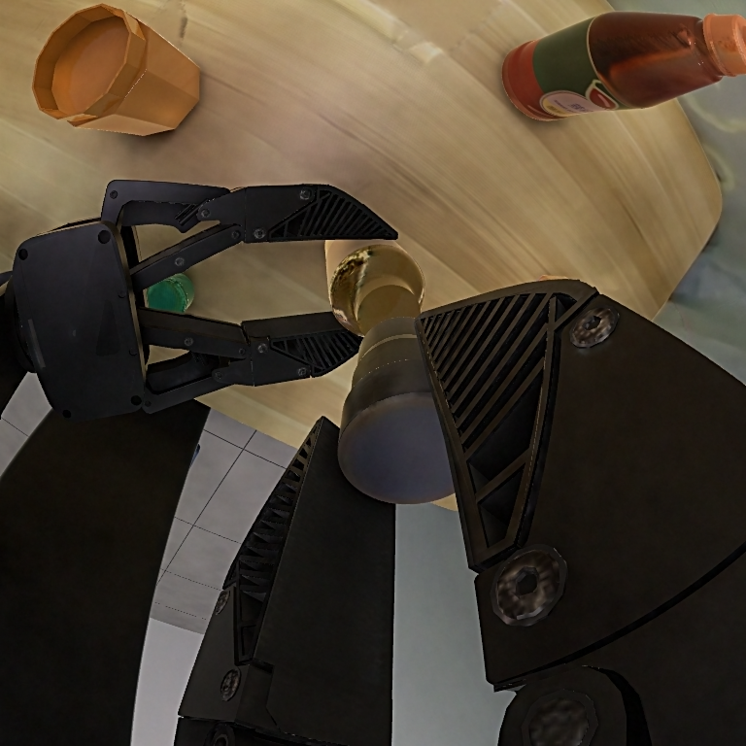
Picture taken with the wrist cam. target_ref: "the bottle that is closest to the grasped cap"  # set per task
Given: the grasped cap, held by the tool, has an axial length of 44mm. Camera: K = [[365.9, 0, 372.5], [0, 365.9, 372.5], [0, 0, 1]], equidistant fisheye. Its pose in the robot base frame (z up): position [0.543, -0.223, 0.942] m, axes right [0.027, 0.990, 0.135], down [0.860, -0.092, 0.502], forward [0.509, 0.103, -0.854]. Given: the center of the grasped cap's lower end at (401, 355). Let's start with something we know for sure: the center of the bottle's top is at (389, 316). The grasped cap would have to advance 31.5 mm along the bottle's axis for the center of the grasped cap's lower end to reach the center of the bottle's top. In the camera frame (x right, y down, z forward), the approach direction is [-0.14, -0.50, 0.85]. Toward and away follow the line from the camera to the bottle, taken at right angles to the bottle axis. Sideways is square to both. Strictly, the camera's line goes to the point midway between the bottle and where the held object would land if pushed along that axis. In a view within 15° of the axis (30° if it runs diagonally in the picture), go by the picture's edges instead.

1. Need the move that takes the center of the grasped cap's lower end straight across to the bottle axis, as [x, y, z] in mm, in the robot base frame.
[-0.8, 1.8, 0.0]
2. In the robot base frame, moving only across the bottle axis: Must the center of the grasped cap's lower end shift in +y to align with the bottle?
Yes
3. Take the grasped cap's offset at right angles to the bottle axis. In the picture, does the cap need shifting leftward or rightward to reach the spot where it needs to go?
It needs shifting rightward.
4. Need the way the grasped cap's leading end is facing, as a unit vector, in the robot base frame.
[0.00, 0.13, -0.99]
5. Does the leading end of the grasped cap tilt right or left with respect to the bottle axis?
Right
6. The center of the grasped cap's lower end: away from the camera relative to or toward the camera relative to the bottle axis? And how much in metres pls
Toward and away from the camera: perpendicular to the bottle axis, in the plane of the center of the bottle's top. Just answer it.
0.000 m
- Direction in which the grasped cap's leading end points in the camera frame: [-0.01, -0.51, 0.86]
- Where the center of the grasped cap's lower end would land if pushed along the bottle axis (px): (384, 318)
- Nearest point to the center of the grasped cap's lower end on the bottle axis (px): (407, 353)
